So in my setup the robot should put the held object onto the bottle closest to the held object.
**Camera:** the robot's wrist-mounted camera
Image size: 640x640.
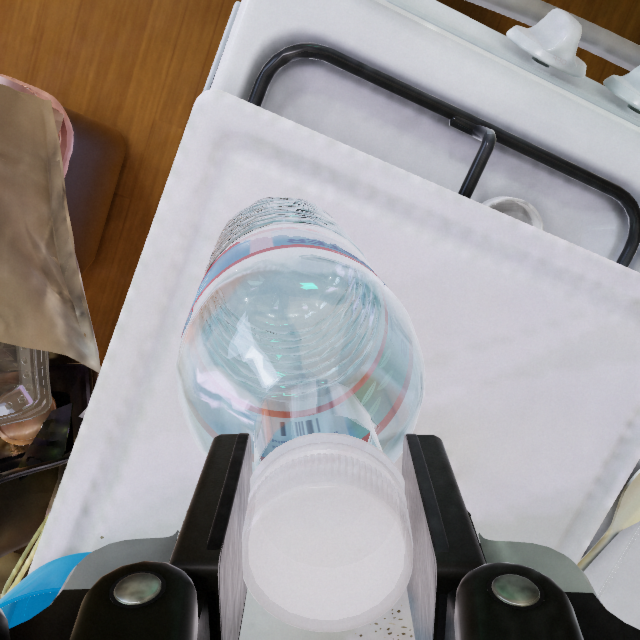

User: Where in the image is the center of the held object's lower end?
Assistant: [327, 507]
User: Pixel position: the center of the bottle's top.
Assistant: [320, 474]
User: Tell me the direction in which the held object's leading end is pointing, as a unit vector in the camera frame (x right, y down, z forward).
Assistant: [0.02, -0.27, 0.96]
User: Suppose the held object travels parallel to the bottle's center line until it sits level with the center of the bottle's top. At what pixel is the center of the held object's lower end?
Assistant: [321, 482]
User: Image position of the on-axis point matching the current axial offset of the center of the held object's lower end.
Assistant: [326, 500]
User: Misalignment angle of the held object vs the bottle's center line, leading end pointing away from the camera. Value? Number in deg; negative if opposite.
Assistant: 2
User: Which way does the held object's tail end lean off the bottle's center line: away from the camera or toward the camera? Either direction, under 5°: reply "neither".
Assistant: neither
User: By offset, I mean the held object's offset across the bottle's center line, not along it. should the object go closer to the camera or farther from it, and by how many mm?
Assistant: closer to the camera, 1.5 mm
